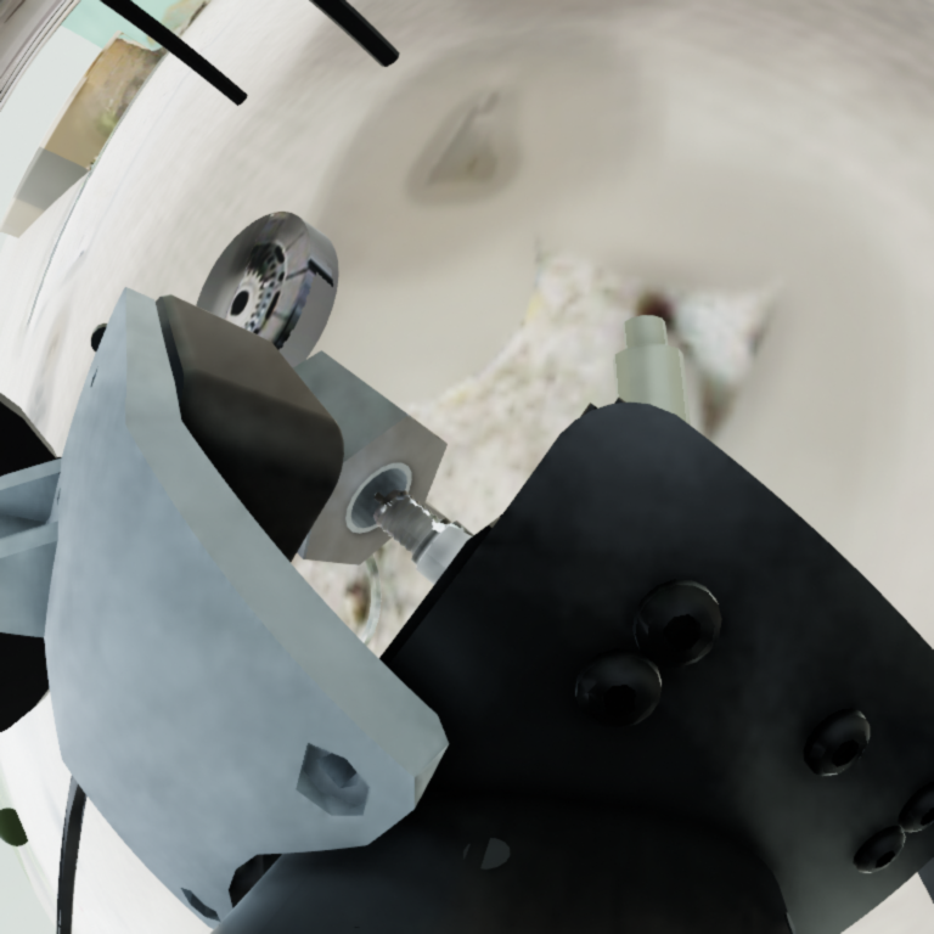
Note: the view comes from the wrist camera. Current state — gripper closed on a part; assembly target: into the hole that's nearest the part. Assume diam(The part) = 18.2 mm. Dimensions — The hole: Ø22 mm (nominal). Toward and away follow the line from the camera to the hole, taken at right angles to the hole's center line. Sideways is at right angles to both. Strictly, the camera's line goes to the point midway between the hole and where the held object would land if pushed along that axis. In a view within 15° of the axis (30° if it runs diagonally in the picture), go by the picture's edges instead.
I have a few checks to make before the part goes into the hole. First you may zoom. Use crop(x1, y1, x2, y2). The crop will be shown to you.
crop(290, 400, 490, 600)
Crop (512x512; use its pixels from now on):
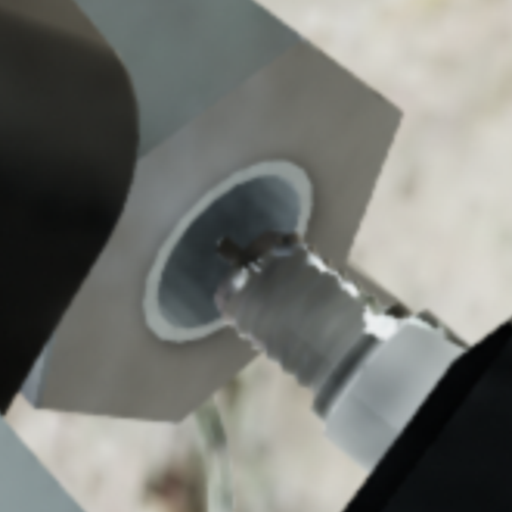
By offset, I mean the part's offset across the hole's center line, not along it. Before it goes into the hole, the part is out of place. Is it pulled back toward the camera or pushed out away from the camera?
Pulled back
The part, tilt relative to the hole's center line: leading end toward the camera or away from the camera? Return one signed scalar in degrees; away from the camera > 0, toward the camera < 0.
-14
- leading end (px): (218, 241)
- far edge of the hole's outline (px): (263, 283)
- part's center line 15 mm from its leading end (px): (316, 324)
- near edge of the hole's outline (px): (193, 219)
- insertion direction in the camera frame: [-0.73, -0.55, 0.41]
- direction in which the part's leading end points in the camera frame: [-0.78, -0.60, 0.18]
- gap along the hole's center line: 0.2 mm
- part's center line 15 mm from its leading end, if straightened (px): (306, 320)
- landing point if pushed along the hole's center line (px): (217, 240)
